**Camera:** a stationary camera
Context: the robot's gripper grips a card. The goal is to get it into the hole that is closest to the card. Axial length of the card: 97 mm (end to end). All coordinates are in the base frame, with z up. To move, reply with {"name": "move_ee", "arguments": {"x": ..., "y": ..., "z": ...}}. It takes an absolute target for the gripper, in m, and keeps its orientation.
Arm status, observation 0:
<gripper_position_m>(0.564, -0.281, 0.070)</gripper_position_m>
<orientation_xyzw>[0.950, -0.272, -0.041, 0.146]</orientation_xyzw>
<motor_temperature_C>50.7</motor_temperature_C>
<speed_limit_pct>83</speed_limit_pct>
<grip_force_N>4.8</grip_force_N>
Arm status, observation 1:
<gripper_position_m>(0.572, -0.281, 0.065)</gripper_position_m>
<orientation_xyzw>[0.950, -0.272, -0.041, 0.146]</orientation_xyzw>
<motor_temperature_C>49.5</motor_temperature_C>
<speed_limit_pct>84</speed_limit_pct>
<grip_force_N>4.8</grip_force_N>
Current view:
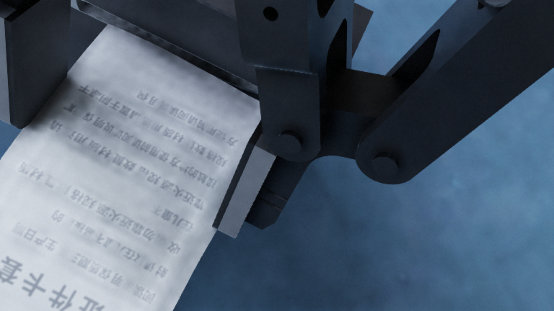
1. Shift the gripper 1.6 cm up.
{"name": "move_ee", "arguments": {"x": 0.572, "y": -0.281, "z": 0.081}}
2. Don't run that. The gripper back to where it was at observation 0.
{"name": "move_ee", "arguments": {"x": 0.564, "y": -0.281, "z": 0.070}}
